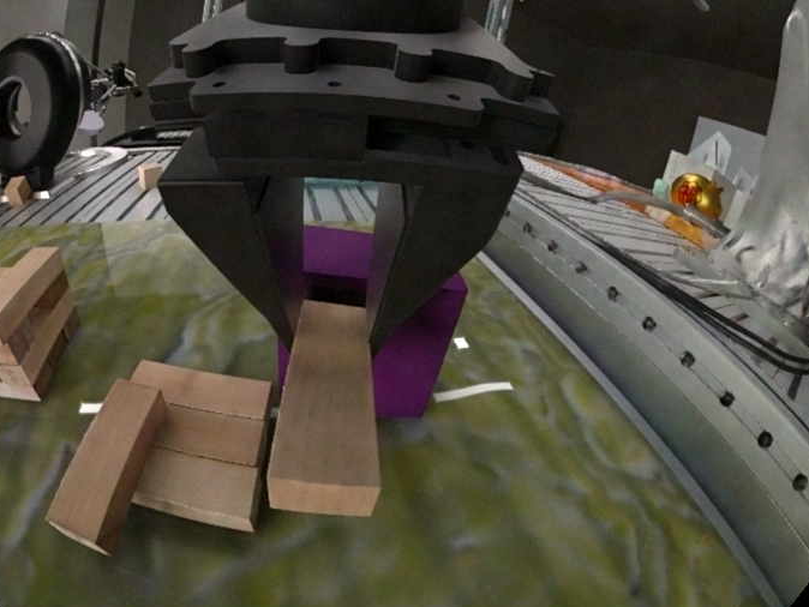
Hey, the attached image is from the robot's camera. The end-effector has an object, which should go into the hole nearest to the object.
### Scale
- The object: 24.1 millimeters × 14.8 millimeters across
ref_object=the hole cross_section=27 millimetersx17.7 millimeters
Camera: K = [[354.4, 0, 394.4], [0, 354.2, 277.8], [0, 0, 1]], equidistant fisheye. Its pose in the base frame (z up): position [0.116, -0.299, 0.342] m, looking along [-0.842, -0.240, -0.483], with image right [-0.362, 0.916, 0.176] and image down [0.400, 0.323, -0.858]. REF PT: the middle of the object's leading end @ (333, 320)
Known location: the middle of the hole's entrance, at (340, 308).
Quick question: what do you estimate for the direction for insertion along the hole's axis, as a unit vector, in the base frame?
[-0.90, -0.44, 0.00]
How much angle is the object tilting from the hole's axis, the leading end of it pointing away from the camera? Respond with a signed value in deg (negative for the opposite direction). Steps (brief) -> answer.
If it were straight, the object would be seen about 37° from end-on
It's seen about 33° from end-on
Its back end leans 37 - 33 = 4° closer to the camera, so its leading end points farther from the camera
=> 4
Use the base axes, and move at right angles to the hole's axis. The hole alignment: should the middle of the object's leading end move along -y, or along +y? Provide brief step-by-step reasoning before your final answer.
Move right ≈ 2.2 mm, along [-0.44, 0.90, 0.02]
Move farther from the camera ≈ -0.5 mm, along [-0.01, 0.01, -1.00]
y: 2.2 × 0.9 + -0.5 × 0.01 = 2.0 mm
=> +y
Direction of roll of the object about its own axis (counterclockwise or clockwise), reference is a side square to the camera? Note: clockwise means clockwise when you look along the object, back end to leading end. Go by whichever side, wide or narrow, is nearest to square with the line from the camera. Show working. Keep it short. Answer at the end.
Across its leading end, its midline runs from (302, 315) to (364, 324)
Square to the camera, that would run from (302, 317) to (365, 323)
So it's rolled about 2° clockwise
=> clockwise
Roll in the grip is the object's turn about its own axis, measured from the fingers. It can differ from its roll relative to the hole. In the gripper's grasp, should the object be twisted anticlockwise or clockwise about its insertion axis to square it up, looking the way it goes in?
Anticlockwise
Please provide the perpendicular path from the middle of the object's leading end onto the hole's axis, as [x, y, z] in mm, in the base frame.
[-1.0, 1.9, 0.5]
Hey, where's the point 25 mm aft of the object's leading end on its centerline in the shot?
(330, 362)
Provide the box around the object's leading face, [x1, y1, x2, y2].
[301, 299, 368, 339]
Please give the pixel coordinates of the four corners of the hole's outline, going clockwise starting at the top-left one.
(308, 285), (377, 293), (370, 329), (305, 321)
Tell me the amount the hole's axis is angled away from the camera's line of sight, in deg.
35
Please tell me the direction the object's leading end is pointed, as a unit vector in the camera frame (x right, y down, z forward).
[-0.10, -0.44, 0.89]
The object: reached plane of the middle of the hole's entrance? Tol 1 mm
no
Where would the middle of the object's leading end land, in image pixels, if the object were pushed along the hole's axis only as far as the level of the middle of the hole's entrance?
(335, 308)
